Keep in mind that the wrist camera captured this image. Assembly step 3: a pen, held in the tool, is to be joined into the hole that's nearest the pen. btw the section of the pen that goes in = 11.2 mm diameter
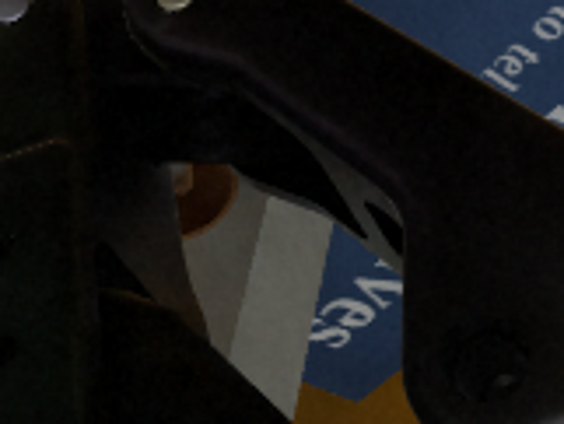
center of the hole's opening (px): (185, 191)
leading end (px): (182, 185)
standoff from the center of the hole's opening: 3.5 mm
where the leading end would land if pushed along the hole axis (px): (191, 197)
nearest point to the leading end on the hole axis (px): (176, 179)

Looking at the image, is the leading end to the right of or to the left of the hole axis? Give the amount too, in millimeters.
right, 0.3 mm

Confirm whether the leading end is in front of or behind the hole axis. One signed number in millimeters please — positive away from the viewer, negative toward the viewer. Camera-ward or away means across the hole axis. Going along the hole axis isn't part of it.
-1.8

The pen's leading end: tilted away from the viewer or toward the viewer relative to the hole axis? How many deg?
away, 5 deg

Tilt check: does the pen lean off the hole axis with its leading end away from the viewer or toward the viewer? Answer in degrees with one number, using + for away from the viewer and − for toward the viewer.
5
